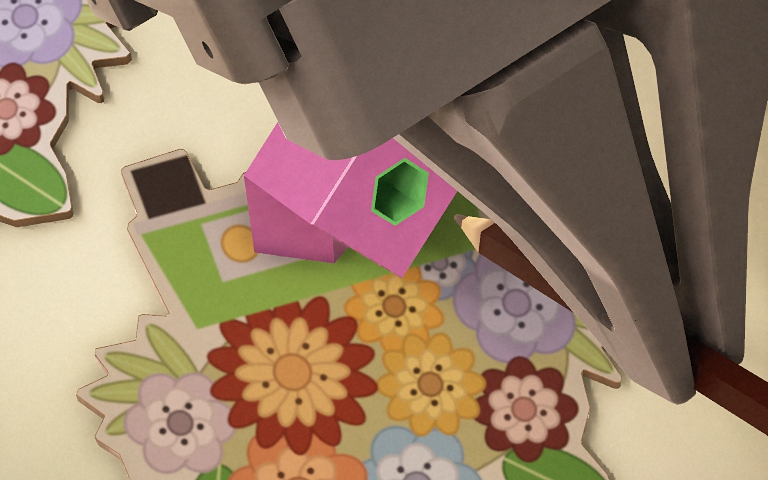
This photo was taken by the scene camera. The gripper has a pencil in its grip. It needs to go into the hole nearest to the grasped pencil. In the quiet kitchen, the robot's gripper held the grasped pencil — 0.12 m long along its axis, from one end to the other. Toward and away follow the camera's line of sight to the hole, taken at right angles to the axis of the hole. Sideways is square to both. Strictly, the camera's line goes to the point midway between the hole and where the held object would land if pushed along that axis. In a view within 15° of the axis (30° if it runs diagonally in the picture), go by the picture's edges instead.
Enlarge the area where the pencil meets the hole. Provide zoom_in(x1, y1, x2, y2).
zoom_in(310, 40, 570, 300)
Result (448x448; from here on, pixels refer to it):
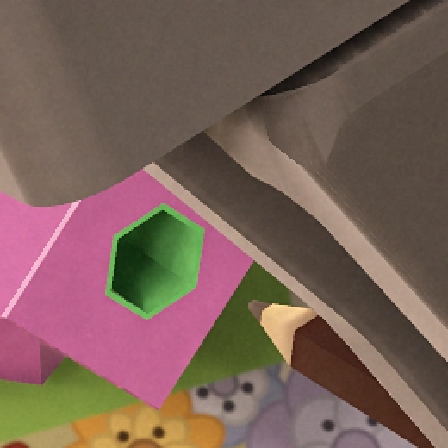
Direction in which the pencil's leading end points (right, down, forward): [-0.46, -0.31, 0.83]
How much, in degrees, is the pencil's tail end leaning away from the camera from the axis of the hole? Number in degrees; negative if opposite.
-1
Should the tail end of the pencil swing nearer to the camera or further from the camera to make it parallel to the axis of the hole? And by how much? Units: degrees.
Further, 1 degree
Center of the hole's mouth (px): (155, 261)
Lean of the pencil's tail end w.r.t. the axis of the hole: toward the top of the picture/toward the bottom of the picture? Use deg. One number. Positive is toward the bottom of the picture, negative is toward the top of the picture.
-1
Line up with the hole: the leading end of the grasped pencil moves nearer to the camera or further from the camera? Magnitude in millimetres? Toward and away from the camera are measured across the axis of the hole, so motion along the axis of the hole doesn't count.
Further, 4 mm
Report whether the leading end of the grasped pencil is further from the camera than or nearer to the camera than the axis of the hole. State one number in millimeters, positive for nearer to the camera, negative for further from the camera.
4
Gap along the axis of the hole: 25 mm
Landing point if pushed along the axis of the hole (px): (136, 229)
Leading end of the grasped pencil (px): (250, 303)
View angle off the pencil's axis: 35 degrees
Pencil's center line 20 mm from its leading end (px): (347, 364)
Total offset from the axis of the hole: 5 mm
